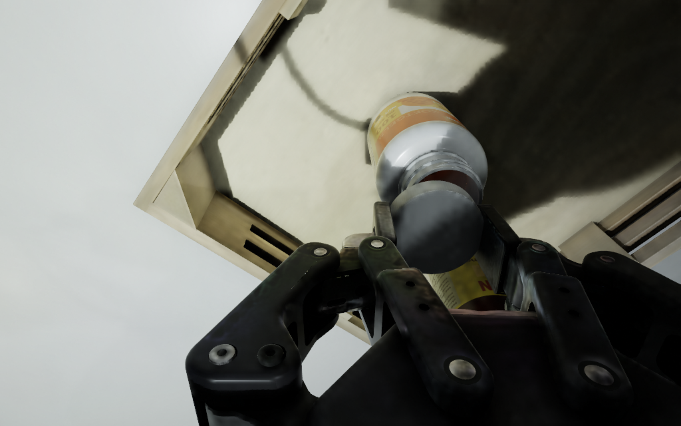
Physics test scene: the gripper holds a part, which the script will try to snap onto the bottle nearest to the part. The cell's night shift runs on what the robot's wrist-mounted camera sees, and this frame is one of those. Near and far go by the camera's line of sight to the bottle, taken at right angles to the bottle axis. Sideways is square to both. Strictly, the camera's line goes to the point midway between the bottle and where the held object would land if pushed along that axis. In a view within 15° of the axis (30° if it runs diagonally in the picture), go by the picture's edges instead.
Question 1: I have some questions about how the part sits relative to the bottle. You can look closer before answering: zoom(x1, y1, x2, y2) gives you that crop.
zoom(330, 120, 530, 320)
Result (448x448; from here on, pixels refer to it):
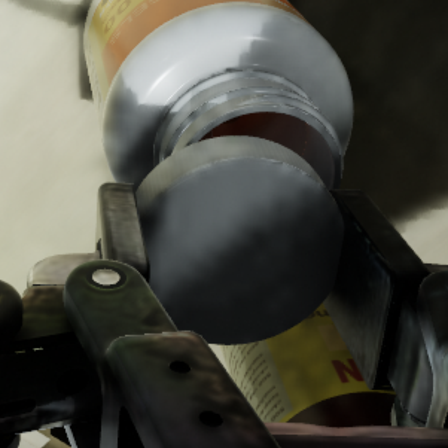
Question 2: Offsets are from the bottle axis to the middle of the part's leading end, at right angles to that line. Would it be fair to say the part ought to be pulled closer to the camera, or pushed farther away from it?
pulled
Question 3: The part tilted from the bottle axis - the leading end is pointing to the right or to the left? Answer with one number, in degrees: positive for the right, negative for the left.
0.1
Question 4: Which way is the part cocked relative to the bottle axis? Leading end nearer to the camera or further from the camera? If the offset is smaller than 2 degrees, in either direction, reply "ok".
Further
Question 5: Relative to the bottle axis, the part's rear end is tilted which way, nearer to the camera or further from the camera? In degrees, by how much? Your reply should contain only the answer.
Nearer, 3.1 degrees
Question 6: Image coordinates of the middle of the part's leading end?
(226, 230)
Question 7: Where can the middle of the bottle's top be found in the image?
(255, 184)
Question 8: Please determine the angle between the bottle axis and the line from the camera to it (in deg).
31.3 degrees
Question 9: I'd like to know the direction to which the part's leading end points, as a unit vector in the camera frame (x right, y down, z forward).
[0.02, -0.44, 0.90]
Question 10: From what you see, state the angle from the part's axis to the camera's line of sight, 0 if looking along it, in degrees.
30.1 degrees
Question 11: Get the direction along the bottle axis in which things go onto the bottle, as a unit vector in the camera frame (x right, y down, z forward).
[0.00, -0.49, 0.87]
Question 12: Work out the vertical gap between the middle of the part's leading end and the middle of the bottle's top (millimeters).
8.3 mm
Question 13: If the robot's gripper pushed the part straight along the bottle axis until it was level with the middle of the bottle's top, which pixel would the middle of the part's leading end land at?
(217, 209)
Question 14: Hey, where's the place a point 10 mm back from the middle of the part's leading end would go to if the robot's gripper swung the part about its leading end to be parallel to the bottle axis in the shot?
(237, 257)
